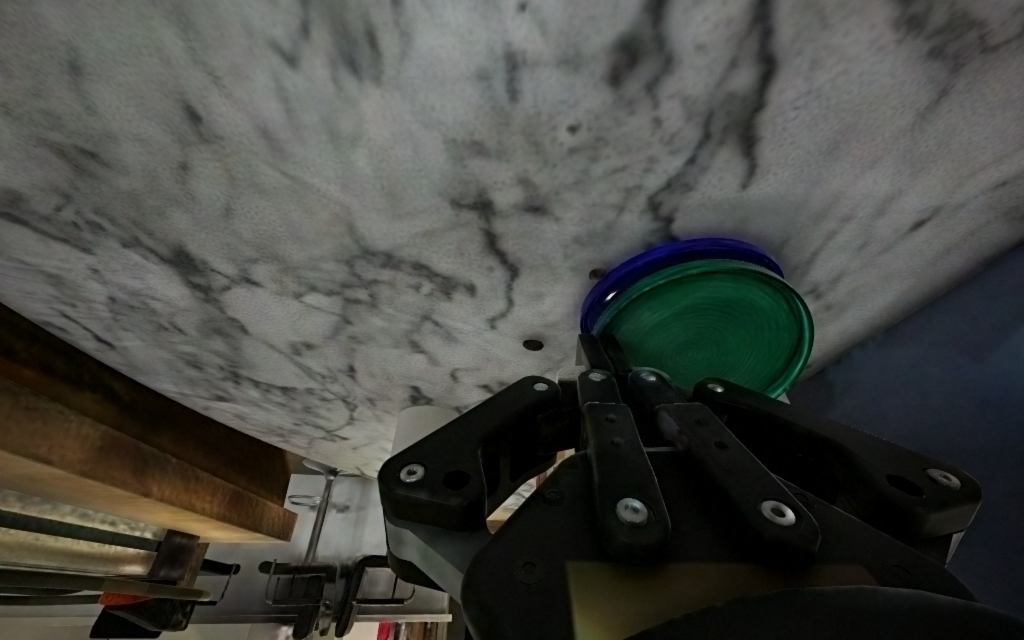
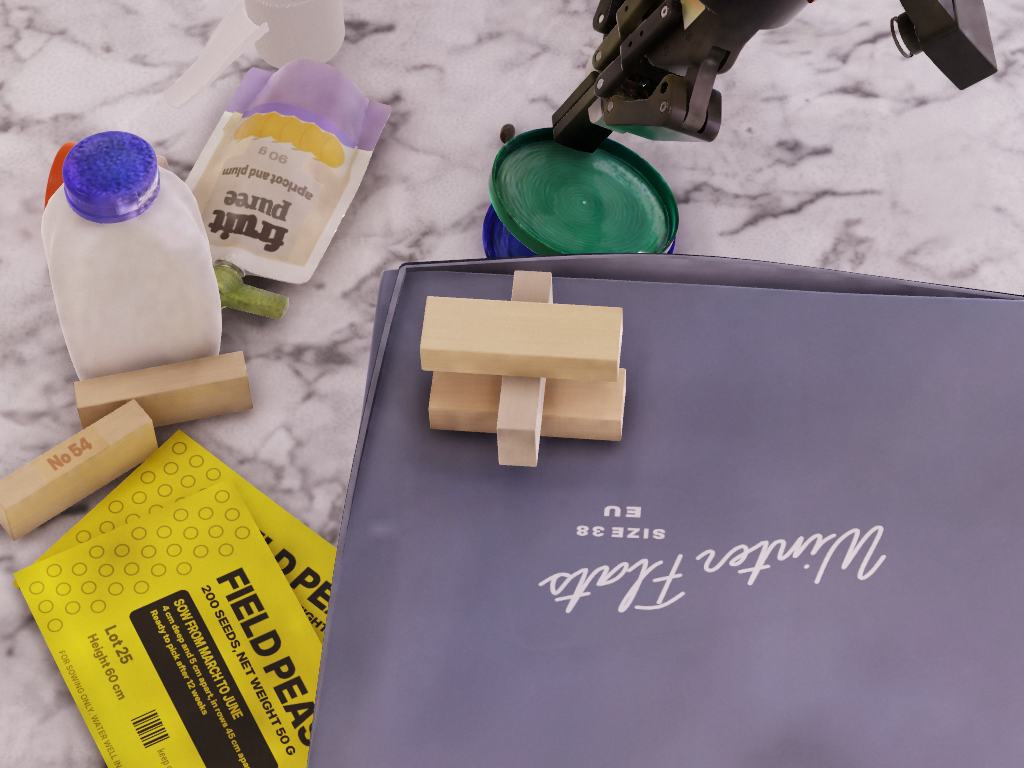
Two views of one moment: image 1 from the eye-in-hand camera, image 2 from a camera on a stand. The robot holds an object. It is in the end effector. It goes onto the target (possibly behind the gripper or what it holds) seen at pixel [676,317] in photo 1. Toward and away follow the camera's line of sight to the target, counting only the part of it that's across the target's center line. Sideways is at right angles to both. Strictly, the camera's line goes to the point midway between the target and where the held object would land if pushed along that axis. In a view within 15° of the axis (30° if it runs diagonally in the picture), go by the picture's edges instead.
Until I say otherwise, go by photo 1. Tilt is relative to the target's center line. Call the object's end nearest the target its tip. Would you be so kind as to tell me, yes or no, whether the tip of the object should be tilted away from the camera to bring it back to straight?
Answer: No
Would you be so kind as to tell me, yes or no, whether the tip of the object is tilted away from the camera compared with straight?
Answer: Yes
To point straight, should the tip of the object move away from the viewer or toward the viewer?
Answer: toward
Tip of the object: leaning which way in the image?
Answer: Left
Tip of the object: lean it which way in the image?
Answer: Right
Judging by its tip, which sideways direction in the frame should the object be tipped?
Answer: Right
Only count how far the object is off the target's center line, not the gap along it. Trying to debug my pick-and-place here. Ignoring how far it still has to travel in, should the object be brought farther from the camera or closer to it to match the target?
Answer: Farther
